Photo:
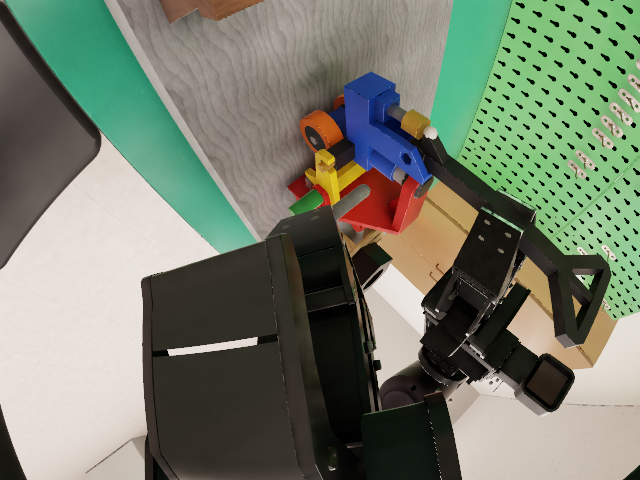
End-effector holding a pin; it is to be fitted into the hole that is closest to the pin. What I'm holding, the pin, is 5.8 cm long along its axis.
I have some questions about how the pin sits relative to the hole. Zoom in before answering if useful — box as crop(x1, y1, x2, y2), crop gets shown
crop(290, 100, 420, 230)
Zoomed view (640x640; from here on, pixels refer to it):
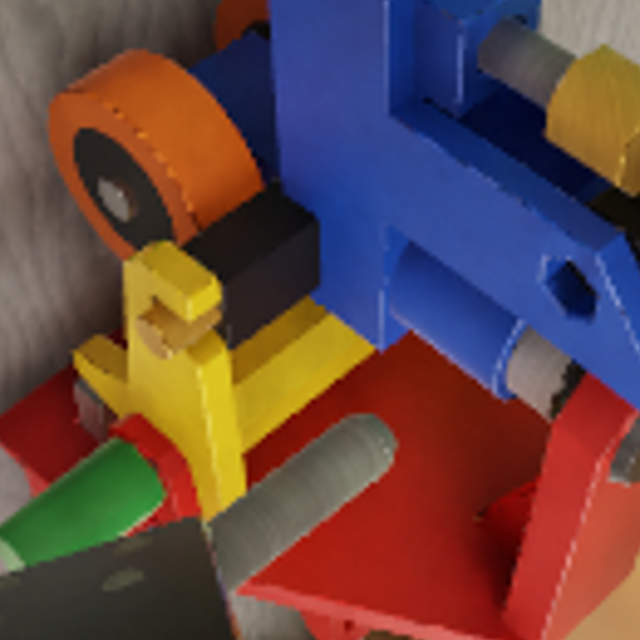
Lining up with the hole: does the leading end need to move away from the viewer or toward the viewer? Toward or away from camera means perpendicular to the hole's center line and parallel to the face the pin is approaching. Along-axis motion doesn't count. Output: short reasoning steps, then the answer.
Leading end at (378, 434), hole at (568, 289)
Gap along the axis ≈ 32.2 mm
Pushed straight in, it lands at (554, 297)
Its miss has a component of 15.6 px away from the viewer
Scale that way ≈ 4.36 px/mm
Offset = 15.6 / 4.36 = 3.6 mm
So: toward
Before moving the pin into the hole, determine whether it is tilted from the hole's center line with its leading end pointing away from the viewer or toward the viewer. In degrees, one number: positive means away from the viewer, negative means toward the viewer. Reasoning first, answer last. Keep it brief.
If it were straight, the pin would be seen about 65° from end-on
It's seen about 60° from end-on
Its back end leans 65 - 60 = 5° toward the viewer, so its leading end points away from the viewer
So: 5
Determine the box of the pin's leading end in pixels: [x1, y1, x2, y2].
[356, 408, 400, 459]
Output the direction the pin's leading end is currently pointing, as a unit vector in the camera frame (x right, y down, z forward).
[0.75, -0.60, 0.28]
